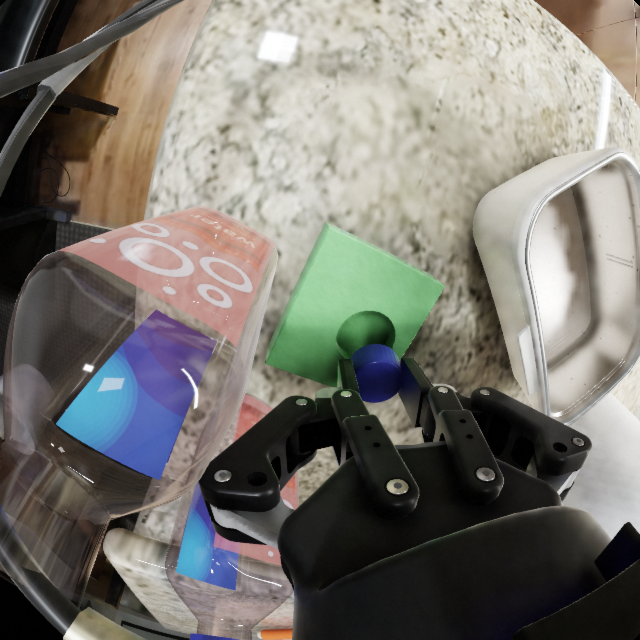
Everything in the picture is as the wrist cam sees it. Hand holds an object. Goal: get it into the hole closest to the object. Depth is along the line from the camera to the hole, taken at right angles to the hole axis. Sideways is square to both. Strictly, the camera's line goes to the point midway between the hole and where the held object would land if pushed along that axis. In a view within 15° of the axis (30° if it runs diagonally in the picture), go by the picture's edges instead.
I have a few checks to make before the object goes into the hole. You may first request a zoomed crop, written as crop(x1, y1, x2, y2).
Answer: crop(280, 240, 460, 420)
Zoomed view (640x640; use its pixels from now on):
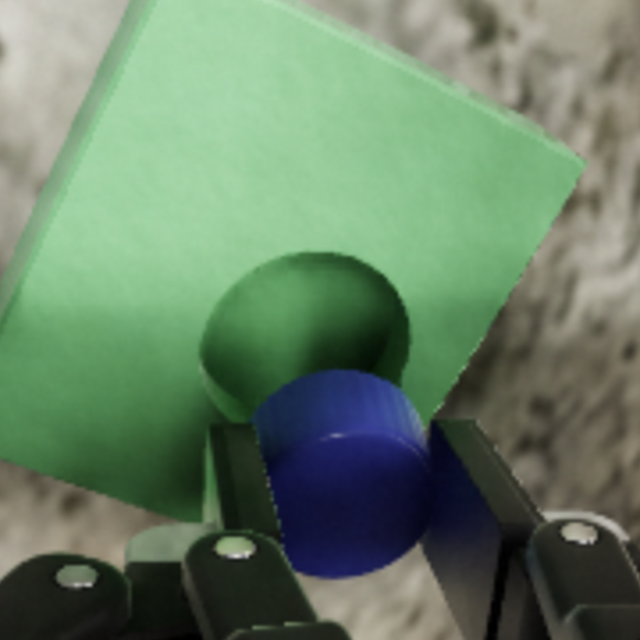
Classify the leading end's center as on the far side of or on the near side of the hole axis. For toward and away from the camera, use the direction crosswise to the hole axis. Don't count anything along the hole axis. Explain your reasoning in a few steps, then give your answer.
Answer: Leading end at (332, 449), hole at (307, 350)
Gap along the axis ≈ 3.4 mm
Pushed straight in, it lands at (328, 438)
Its miss has a component of 89.4 px to the far side
Scale that way ≈ 5.08 px/mm
Offset = 89.4 / 5.08 = 17.6 mm
So: far side
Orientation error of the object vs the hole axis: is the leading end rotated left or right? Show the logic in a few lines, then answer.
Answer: Leading end at (332, 449)
10 mm back along its center line: (340, 485)
If it were straight, that would be at (345, 484)
The difference has a component of 4.5 px left
At about 6.3 px/mm, that's 4.5 / 6.3 = 0.7 mm
Its rear end leans asin(0.7 / 10) = 4° that way, so its leading end points right
So: right
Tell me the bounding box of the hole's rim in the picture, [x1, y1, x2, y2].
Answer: [200, 251, 410, 441]
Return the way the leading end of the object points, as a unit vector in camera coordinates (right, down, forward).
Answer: [0.01, -0.43, 0.90]
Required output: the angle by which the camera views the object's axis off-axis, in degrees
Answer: 35°
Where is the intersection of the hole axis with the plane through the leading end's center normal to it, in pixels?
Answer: (311, 360)
